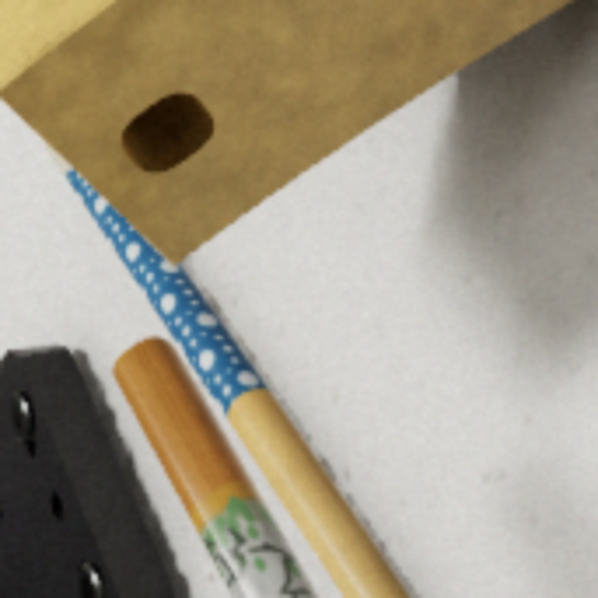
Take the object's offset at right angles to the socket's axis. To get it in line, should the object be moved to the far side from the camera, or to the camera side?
To the camera side, 23.3 mm.
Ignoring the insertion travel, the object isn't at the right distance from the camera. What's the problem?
It's too far from the camera.
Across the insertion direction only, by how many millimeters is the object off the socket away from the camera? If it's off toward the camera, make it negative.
+23.3 mm
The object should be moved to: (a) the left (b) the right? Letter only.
b
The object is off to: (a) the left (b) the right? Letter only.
a
